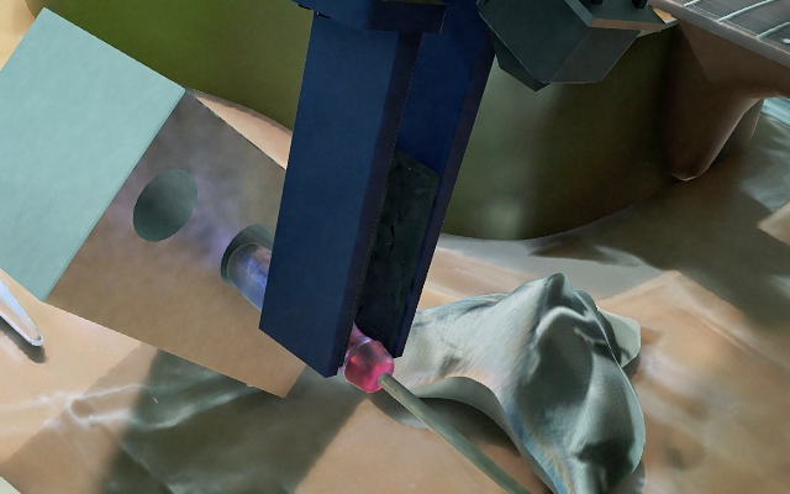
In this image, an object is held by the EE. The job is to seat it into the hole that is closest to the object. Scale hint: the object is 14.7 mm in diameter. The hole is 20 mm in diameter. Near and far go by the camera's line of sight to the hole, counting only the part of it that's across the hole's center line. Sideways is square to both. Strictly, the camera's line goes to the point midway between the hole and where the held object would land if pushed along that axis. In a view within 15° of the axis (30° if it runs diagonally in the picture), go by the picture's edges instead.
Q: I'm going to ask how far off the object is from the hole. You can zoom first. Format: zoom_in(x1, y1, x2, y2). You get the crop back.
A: zoom_in(170, 190, 300, 320)
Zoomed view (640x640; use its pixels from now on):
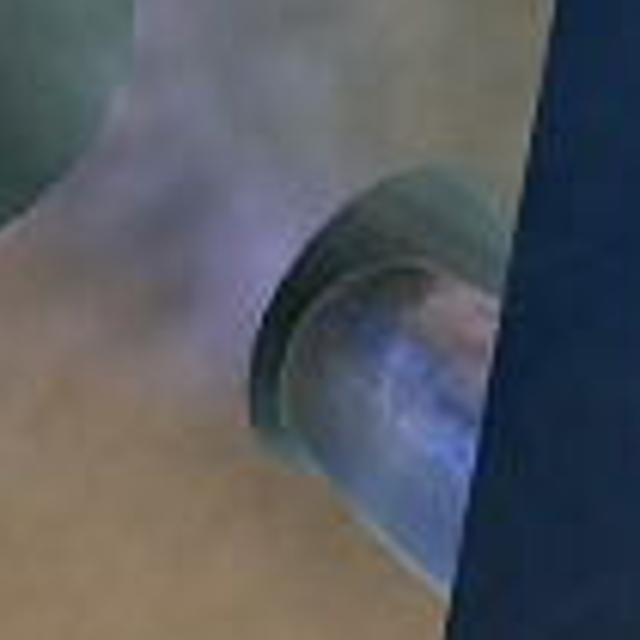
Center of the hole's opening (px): (381,322)
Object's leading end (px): (353,340)
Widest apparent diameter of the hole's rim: 351 px
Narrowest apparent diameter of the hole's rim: 208 px
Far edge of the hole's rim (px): (465,379)
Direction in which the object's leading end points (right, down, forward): [-0.69, -0.51, 0.51]
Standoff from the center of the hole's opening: 3.1 mm
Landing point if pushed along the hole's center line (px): (316,315)
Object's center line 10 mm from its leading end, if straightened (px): (474,422)
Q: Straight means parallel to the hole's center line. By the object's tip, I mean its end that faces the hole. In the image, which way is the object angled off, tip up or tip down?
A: Tip up
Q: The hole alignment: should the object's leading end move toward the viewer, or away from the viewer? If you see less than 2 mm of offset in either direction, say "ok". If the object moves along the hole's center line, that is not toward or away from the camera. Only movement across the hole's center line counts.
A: Away
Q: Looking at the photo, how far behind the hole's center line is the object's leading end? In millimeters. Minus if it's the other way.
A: -5.5
